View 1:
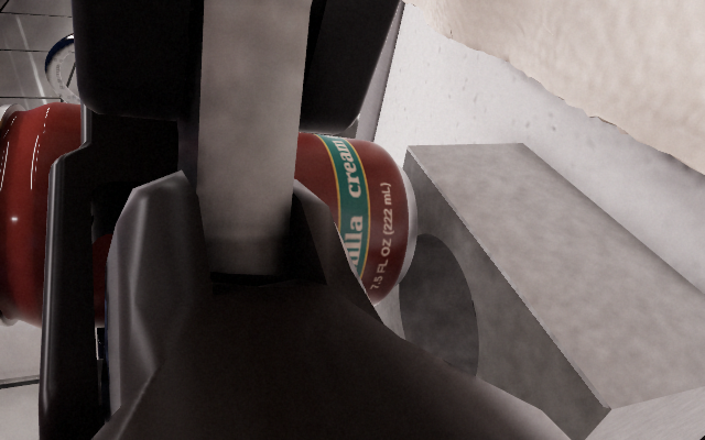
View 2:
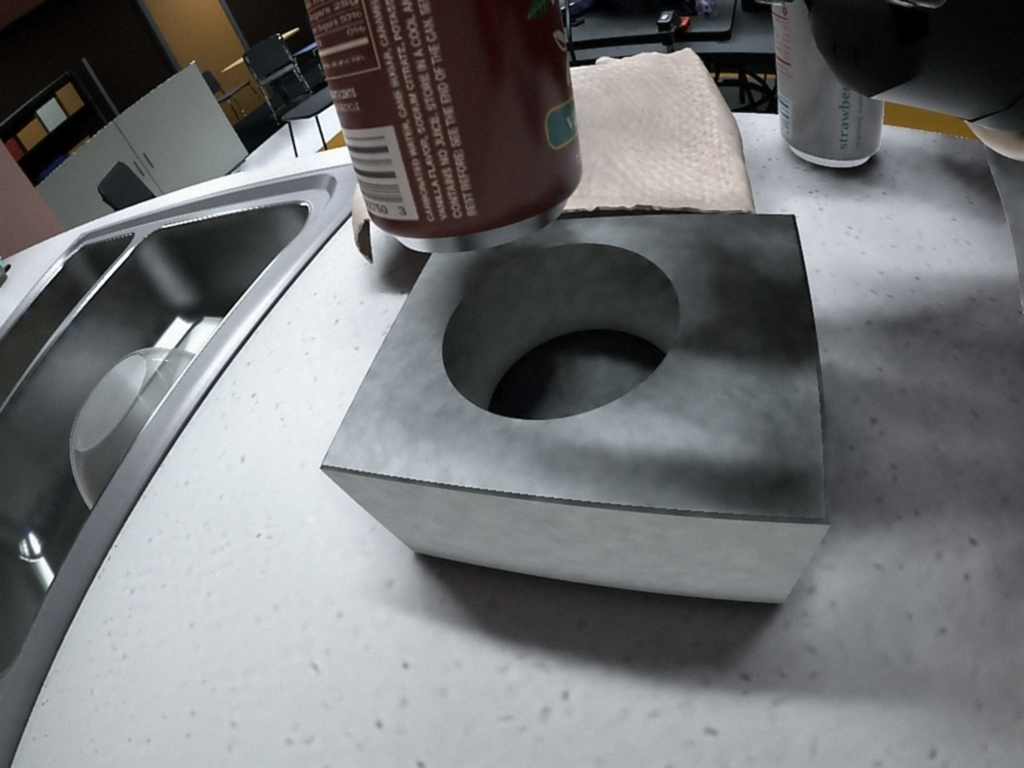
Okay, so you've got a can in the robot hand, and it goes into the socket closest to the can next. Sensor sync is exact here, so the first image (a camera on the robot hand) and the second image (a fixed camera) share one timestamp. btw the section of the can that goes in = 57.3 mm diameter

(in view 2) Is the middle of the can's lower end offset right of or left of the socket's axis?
Left

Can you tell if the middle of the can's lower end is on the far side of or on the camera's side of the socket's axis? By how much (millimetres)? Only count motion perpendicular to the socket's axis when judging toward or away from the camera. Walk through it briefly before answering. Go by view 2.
View 2: leading end at (480, 213), socket at (556, 318)
View 1: leading end at (381, 225), socket at (431, 315)
Let g be the gap along the axis, d the offset away from view 2's camera, and s the offset to the right in view 2
s ≈ -8.8 mm
In view 2 it looks 33.4 mm out along the axis: 0.74 g + 0.67 d + 0.03 s = 33.4
In view 1 it looks 11.7 mm out along the axis: 0.9 g - 0.18 d - 0.39 s = 11.7
Solving: g = 15.8 mm, d = 32.8 mm
=> 32.8 mm to the far side

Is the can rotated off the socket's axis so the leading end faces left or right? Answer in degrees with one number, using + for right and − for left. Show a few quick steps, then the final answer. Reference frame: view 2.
Leading end at (480, 213)
50 mm back along its center line: (440, 31)
If it were straight, that would be at (411, 43)
The difference has a component of 31.1 px right
At about 4.34 px/mm, that's 31.1 / 4.34 = 7.2 mm
Its tail end leans asin(7.2 / 50) = 8° that way, so its leading end points left
=> -8

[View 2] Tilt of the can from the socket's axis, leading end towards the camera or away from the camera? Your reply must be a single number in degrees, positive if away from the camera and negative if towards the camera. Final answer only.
-7
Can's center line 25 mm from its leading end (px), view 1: (314, 223)
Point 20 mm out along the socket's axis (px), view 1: (379, 323)
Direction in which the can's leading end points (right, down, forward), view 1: [0.90, 0.03, 0.44]
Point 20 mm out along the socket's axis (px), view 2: (535, 253)
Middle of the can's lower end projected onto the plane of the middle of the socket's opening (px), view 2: (498, 257)
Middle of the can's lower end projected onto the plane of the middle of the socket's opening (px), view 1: (421, 222)

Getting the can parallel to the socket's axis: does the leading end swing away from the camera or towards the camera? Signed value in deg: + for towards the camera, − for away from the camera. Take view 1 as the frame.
10

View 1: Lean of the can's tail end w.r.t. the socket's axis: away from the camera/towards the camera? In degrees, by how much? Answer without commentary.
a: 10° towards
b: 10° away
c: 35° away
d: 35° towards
a
